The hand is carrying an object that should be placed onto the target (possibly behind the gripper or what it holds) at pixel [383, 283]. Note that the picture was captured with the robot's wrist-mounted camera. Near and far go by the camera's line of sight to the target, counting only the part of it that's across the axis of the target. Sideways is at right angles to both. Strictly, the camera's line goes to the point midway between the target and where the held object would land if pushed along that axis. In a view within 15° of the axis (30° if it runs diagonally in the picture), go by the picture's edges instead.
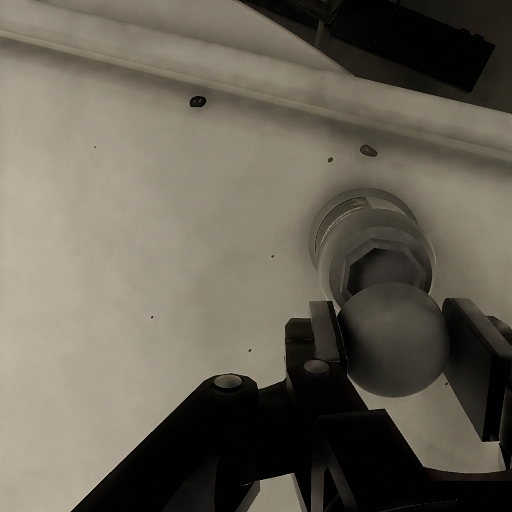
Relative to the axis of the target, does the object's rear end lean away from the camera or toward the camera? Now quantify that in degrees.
away, 8.0 deg
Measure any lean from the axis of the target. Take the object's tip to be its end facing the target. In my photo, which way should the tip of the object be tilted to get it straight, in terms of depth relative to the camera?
Away from the camera
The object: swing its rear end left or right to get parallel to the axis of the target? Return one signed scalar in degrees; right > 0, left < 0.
-0.9
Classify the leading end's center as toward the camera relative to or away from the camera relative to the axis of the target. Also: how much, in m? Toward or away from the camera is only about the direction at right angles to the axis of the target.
away, 0.0111 m
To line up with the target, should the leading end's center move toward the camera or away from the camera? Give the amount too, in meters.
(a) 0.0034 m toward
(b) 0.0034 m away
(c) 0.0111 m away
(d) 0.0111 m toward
d
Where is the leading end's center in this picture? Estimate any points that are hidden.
(388, 334)
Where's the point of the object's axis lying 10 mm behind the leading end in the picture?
(396, 351)
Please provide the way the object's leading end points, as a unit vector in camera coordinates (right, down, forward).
[0.02, -0.32, 0.95]
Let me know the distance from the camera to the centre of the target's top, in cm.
17.7 cm
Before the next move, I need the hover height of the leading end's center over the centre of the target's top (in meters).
0.0105 m
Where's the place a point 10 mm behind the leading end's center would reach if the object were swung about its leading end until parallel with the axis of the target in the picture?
(393, 347)
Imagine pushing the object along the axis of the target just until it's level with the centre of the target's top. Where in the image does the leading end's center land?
(384, 322)
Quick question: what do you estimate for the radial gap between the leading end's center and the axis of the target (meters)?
0.0118 m
